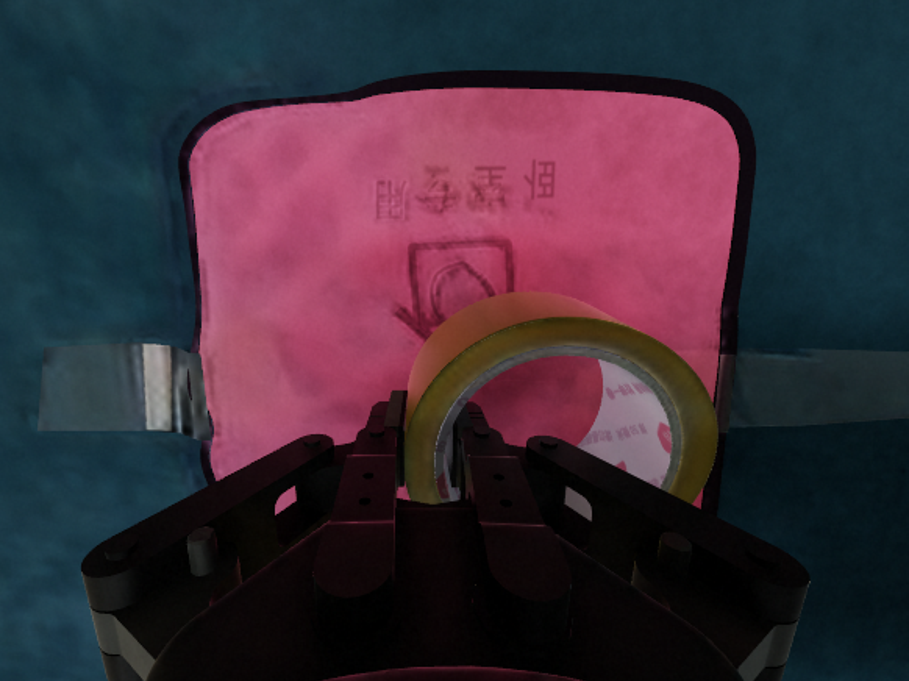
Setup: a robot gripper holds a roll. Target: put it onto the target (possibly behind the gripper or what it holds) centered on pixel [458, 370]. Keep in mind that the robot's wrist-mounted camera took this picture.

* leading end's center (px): [520, 397]
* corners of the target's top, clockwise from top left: [178, 88], [751, 82], [694, 608], [220, 605]
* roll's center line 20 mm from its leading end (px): [533, 418]
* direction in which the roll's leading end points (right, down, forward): [0.02, -0.29, 0.96]
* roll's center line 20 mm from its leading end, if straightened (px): [534, 410]
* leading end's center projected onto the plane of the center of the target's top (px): [501, 378]

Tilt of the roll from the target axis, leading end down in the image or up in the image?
up

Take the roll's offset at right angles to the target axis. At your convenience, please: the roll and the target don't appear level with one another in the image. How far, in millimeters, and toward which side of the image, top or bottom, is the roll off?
Toward the bottom, 4.3 mm

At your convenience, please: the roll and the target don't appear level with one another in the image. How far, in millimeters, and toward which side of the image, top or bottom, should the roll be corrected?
Toward the top, 4.3 mm
